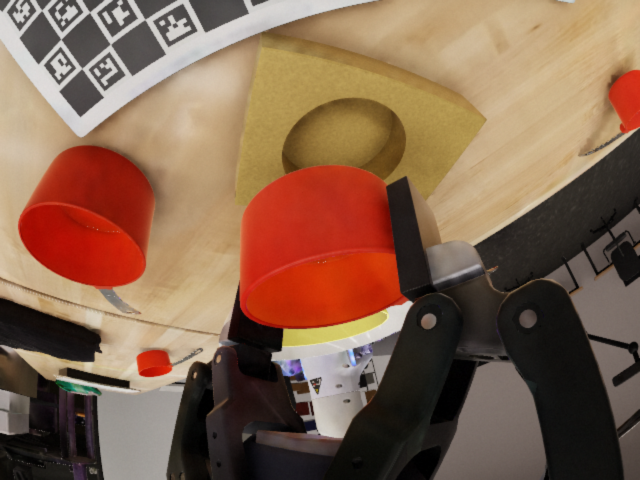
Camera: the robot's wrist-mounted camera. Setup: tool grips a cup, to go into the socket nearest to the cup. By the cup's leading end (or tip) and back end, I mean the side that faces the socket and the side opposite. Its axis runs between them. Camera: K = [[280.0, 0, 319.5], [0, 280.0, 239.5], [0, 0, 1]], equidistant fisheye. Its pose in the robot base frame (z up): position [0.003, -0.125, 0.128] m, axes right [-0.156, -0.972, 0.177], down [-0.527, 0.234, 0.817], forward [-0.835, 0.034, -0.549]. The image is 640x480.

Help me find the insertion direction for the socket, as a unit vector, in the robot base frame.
[0.00, 0.00, -1.00]
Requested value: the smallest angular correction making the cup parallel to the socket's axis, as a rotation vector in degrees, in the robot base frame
[0, 0, 0]
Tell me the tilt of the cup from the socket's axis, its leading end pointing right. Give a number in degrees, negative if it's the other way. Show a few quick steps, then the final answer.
Leading end at [319, 221]
30 mm back along its center line: [334, 290]
If it were straight, that would be at [334, 290]
The difference has a component of 0.5 px left
At about 2.93 px/mm, that's 0.5 / 2.93 = 0.2 mm
Its back end leans asin(0.2 / 30) = 0° that way
Final answer: 0
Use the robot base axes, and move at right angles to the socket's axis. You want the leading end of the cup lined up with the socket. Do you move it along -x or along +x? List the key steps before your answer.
Move right ≈ 19.9 mm, along [0.09, -1.00, 0.00]
Move farther from the camera ≈ 4.9 mm, along [-1.00, -0.09, 0.00]
x: 19.9 × 0.09 + 4.9 × -1.0 = -3.1 mm
Final answer: -x
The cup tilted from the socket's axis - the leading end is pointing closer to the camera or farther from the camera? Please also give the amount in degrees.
0 degrees
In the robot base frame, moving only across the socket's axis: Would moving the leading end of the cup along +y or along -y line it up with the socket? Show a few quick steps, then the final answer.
Move right ≈ 19.9 mm, along [0.09, -1.00, 0.00]
Move farther from the camera ≈ 4.9 mm, along [-1.00, -0.09, 0.00]
y: 19.9 × -1.0 + 4.9 × -0.09 = -20.3 mm
Final answer: -y
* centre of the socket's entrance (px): [346, 154]
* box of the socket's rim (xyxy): [282, 97, 406, 197]
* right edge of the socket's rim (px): [406, 138]
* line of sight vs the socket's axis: 41 degrees
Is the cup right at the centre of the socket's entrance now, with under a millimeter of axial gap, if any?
no
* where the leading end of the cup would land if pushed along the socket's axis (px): [305, 159]
